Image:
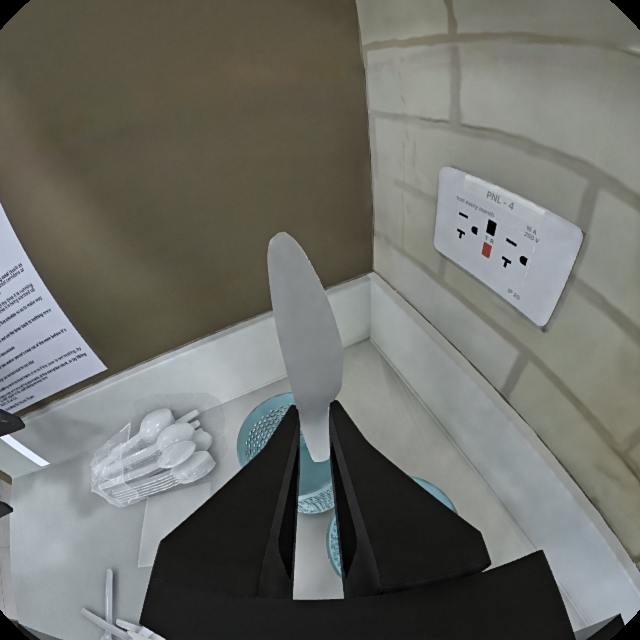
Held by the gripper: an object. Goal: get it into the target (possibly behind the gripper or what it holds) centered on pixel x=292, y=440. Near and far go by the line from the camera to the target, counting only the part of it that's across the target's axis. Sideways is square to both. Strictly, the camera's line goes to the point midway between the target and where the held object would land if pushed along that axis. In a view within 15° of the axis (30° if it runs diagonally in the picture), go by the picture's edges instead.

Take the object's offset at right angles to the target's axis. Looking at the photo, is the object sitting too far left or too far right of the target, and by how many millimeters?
Too far right, 13 mm

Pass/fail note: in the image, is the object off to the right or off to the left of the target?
Off to the right

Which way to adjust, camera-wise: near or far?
Far.

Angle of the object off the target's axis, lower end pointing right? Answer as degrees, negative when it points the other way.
-2

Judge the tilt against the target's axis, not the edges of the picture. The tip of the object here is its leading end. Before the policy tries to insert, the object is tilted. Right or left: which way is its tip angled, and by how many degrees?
Left, 2 degrees

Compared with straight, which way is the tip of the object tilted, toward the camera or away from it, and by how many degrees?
Away from the camera, 8°

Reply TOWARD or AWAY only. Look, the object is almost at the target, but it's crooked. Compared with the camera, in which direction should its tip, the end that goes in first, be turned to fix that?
TOWARD
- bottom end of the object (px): (321, 460)
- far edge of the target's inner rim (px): (275, 397)
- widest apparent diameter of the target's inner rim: 111 px
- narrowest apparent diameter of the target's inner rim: 99 px
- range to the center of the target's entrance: 23.7 cm
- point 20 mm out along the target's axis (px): (286, 429)
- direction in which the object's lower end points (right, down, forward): [0.03, 0.63, 0.77]
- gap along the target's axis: 28 mm
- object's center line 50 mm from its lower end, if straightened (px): (310, 427)
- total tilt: 8°
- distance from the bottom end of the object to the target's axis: 37 mm
